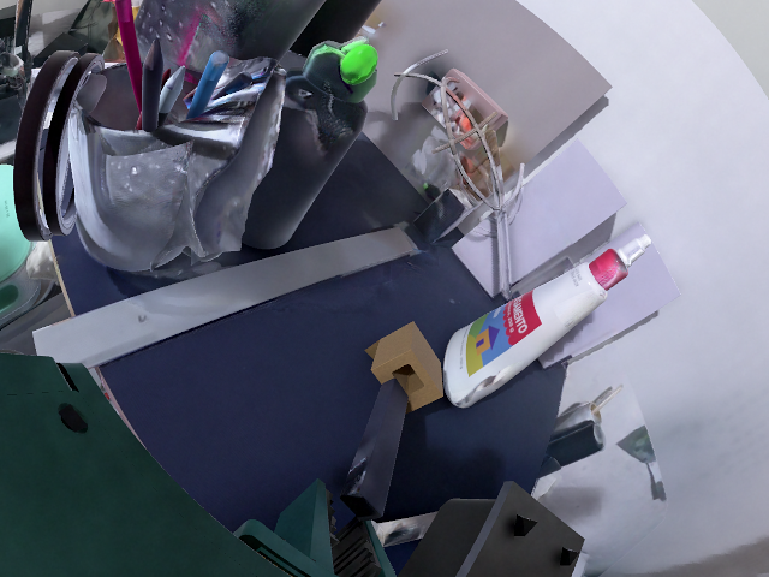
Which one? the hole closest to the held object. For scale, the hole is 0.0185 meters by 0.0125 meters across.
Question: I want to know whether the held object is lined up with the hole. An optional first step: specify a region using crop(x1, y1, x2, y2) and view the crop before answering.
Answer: crop(330, 320, 470, 460)
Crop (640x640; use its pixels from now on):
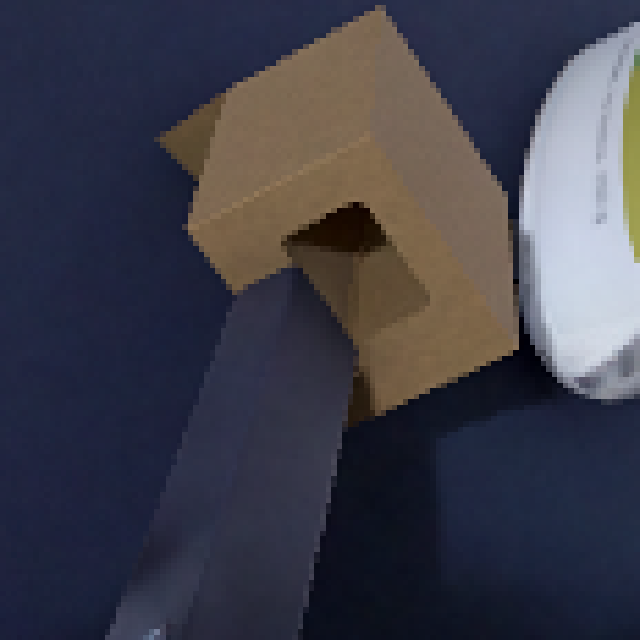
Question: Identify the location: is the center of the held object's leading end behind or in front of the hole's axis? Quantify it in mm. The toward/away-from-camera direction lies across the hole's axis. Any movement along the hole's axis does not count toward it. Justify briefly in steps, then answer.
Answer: Leading end at (298, 321), hole at (356, 272)
Gap along the axis ≈ 1.7 mm
Pushed straight in, it lands at (299, 314)
Its miss has a component of 47.8 px away from the viewer
Scale that way ≈ 6.4 px/mm
Offset = 47.8 / 6.4 = 7.5 mm
=> behind, 7.5 mm
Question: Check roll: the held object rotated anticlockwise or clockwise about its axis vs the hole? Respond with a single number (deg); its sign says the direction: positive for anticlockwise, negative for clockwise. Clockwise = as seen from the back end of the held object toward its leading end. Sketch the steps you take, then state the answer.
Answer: Across its leading end, its midline runs from (265, 273) to (330, 366)
Matched to the hole, that would run from (265, 273) to (330, 366)
So it's rolled about 0°
=> 0
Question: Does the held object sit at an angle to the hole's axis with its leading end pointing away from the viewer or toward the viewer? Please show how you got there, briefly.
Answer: If it were straight, the held object would be seen about 34° from end-on
It's seen about 31° from end-on
Its back end leans 34 - 31 = 3° toward the viewer, so its leading end points away from the viewer
=> away
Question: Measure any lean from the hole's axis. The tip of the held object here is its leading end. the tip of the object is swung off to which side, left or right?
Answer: right
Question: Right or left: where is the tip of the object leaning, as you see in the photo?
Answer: right
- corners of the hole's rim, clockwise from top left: (276, 240), (361, 197), (435, 303), (352, 343)
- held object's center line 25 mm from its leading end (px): (268, 426)
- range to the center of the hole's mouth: 19.7 cm
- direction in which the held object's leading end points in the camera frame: [0.17, -0.22, 0.96]
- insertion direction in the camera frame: [0.11, -0.28, 0.95]
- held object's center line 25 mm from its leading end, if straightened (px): (280, 437)
